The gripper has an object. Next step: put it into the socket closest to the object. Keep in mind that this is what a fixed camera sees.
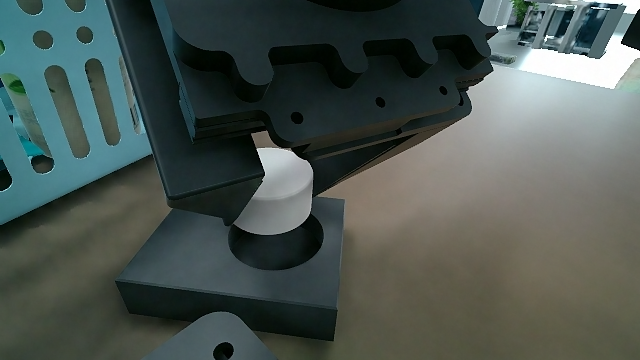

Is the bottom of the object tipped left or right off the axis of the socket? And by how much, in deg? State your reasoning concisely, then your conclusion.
Bottom at [269, 204]
10 mm back along its center line: [269, 187]
If it were straight, that would be at [268, 186]
The difference has a component of 0.5 px right
At about 2.25 px/mm, that's 0.5 / 2.25 = 0.2 mm
Its upper end leans asin(0.2 / 10) = 1° that way, so its bottom points left
Answer: left, 1 degree
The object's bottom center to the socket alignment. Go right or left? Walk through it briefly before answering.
Bottom at [269, 204], socket at [276, 233]
Gap along the axis ≈ 5.3 mm
Pushed straight in, it lands at [269, 213]
Its miss has a component of 6.1 px left
Scale that way ≈ 2.2 px/mm
Offset = 6.1 / 2.2 = 2.8 mm
Answer: right
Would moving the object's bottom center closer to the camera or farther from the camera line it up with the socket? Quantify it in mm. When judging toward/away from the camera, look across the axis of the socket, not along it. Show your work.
Bottom at [269, 204], socket at [276, 233]
Gap along the axis ≈ 5.3 mm
Pushed straight in, it lands at [269, 213]
Its miss has a component of 20.4 px farther from the camera
Scale that way ≈ 1.43 px/mm
Offset = 20.4 / 1.43 = 14.3 mm
Answer: closer, 14.3 mm
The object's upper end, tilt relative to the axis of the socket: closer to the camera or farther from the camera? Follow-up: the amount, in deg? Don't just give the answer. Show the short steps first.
Bottom at [269, 204]
10 mm back along its center line: [269, 187]
If it were straight, that would be at [268, 186]
The difference has a component of 0.8 px closer to the camera
At about 1.26 px/mm, that's 0.8 / 1.26 = 0.6 mm
Its upper end leans asin(0.6 / 10) = 3° that way, so its bottom points farther from the camera
Answer: closer, 3 degrees
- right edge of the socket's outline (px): [323, 230]
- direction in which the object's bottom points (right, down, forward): [-0.08, 0.80, 0.60]
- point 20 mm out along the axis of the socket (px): [275, 196]
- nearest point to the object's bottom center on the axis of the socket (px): [276, 224]
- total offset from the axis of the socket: 14.5 mm
